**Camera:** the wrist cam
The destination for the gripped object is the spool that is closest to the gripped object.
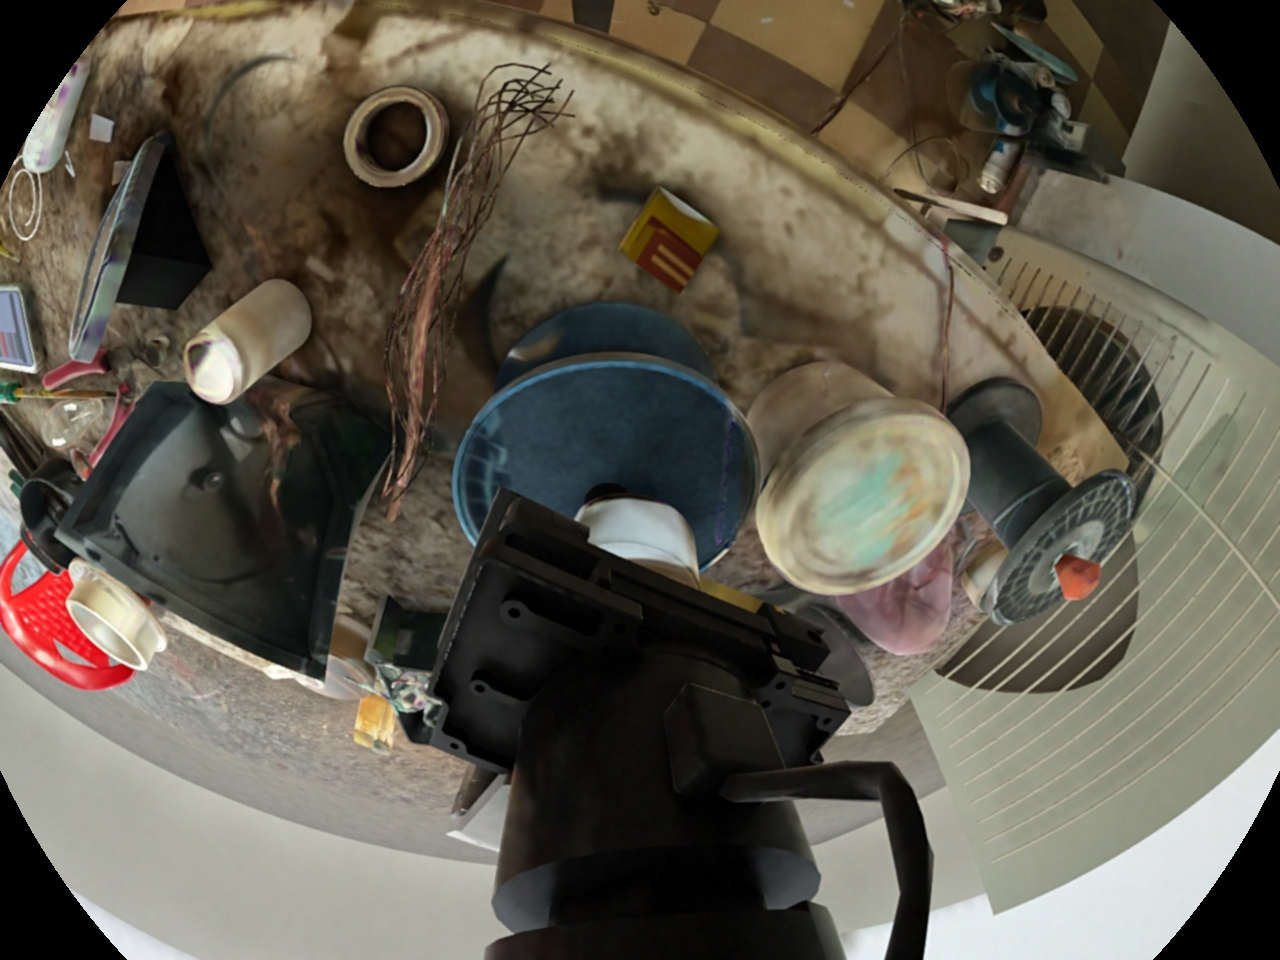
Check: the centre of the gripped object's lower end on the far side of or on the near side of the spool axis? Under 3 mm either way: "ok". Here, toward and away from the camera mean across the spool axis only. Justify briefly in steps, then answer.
Leading end at x=632, y=541, spool at x=609, y=501
Gap along the axis ≈ 11.8 mm
Pushed straight on, it lands at x=629, y=522
Its miss has a component of 22.7 px to the far side
Scale that way ≈ 1.72 px/mm
Offset = 22.7 / 1.72 = 13.2 mm
Answer: far side
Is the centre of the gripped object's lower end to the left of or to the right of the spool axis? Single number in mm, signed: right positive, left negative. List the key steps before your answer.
Leading end at x=632, y=541, spool at x=609, y=501
Gap along the axis ≈ 11.8 mm
Pushed straight on, it lands at x=629, y=522
Its miss has a component of 18.6 px right
Scale that way ≈ 2.32 px/mm
Offset = 18.6 / 2.32 = 8.0 mm
Answer: 8.0
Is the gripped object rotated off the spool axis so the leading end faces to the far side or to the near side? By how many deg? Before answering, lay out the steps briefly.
If it were straight, the gripped object would be seen about 46° from end-on
It's seen about 44° from end-on
Its rear end leans 46 - 44 = 2° to the near side, so its leading end points to the far side
Answer: far side, 2 degrees
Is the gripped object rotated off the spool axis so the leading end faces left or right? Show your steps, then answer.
Leading end at x=632, y=541
10 mm back along its center line: x=628, y=558
If it were straight, that would be at x=634, y=558
The difference has a component of 5.5 px left
At about 2.46 px/mm, that's 5.5 / 2.46 = 2.2 mm
Its rear end leans asin(2.2 / 10) = 13° that way, so its leading end points right
Answer: right
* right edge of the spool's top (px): x=755, y=487
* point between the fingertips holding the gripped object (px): x=627, y=564
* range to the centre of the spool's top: 20.4 cm
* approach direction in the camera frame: [-0.10, -0.62, 0.78]
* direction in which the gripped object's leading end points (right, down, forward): [0.13, -0.59, 0.80]
